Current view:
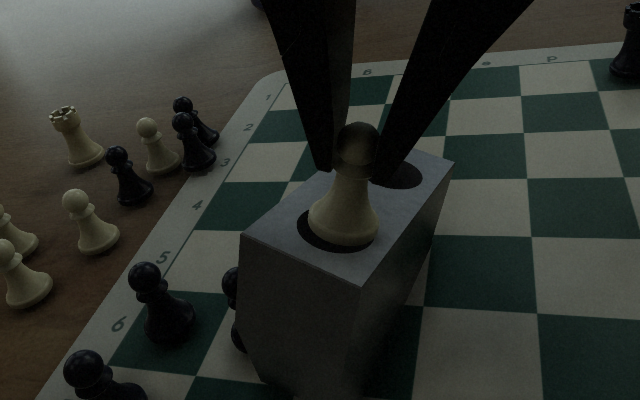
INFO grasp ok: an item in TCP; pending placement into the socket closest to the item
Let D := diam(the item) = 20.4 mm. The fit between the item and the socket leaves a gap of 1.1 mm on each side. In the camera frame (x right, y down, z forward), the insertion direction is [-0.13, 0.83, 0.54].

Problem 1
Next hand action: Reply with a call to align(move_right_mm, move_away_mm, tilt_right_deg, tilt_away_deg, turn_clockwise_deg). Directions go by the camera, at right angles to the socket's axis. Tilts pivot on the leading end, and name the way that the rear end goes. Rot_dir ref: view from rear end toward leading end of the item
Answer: align(-1.7, -1.6, 0, 0, 0)

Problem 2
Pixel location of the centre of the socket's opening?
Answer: (335, 228)

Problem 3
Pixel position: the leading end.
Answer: (342, 225)

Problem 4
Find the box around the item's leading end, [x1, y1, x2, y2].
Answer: [307, 205, 377, 248]

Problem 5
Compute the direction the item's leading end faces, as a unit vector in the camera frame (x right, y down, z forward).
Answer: [-0.13, 0.83, 0.54]

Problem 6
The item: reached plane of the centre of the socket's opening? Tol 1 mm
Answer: Yes

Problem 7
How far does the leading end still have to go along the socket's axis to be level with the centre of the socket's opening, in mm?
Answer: 0 mm

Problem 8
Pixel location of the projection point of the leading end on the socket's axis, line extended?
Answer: (336, 228)

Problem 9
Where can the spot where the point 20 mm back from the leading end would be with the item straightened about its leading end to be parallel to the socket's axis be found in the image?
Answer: (353, 165)

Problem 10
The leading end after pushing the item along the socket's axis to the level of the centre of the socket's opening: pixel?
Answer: (342, 226)

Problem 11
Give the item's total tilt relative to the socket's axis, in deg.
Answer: 0°
